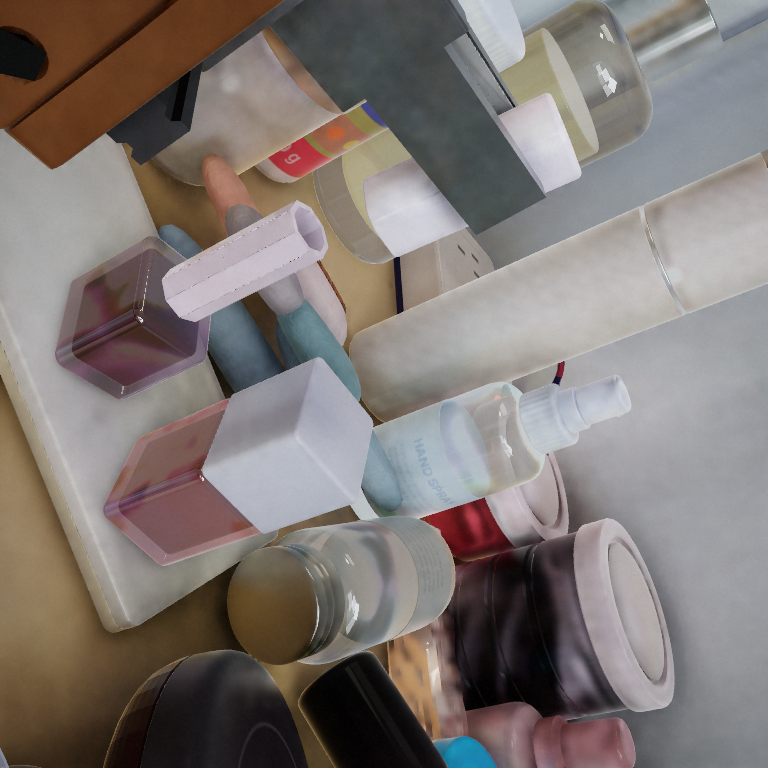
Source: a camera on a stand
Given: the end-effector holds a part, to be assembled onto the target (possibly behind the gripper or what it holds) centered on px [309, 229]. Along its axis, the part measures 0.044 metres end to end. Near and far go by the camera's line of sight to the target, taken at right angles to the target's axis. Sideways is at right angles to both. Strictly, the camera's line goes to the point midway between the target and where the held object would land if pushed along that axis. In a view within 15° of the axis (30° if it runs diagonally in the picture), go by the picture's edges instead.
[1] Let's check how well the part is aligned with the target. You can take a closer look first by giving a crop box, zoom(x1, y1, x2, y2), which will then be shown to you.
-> zoom(190, 0, 580, 390)
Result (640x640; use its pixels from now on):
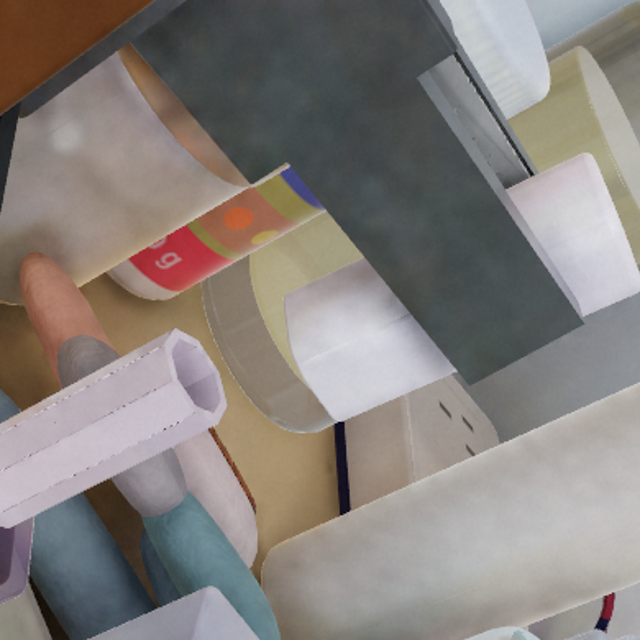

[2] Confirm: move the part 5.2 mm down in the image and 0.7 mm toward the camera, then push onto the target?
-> Not yet. That move goes the wrong way. Swing the part's back end 3° up in the image and 7° toward the camera, pivoting on its leading end. Shift the part 5.2 mm up in the image and 0.7 mm toward the camera. Then push it straight on.

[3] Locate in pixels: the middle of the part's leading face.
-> [312, 358]

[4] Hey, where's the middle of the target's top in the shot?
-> [196, 375]

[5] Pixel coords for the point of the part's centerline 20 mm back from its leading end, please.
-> [447, 297]

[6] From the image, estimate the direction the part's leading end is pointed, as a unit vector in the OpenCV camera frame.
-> [-0.89, 0.34, 0.31]

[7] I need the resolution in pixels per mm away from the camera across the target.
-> 3.1

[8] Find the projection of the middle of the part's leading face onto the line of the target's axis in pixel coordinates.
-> [293, 325]

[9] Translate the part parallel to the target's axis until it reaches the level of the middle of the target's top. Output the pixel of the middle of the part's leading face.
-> [215, 408]
